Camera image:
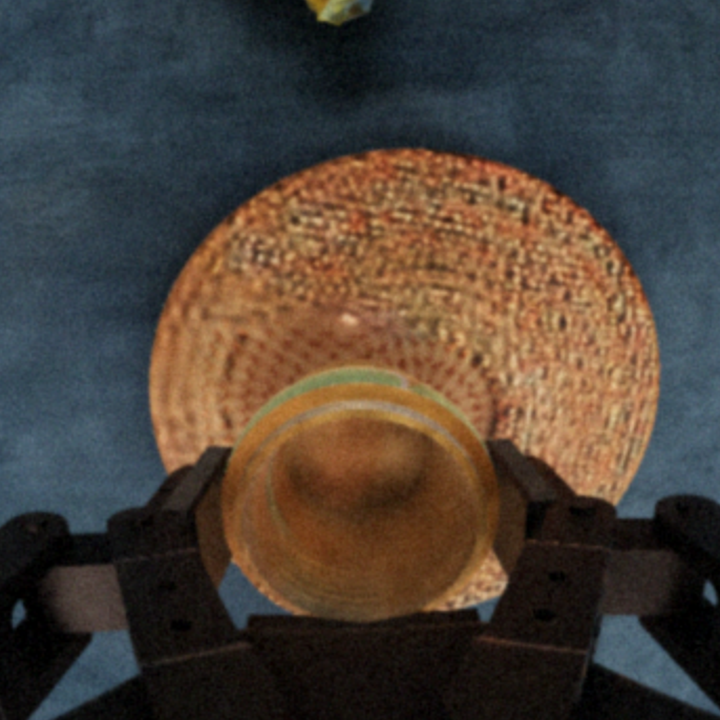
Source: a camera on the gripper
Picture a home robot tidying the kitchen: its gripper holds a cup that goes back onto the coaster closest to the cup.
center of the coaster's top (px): x=407, y=423
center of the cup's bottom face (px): x=358, y=443
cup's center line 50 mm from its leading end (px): x=360, y=525
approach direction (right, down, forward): [-0.06, -0.18, 0.98]
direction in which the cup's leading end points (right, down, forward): [-0.05, -0.04, 1.00]
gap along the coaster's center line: 9.7 mm
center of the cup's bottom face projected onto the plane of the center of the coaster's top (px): x=357, y=427
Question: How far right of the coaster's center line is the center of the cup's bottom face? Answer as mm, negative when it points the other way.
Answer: -14.4
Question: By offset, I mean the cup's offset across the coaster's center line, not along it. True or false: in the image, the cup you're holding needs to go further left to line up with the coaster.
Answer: False
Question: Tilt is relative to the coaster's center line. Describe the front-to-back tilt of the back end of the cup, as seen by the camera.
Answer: Leaning toward the camera
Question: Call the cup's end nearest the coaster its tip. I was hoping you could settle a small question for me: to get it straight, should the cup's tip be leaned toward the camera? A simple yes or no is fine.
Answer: Yes
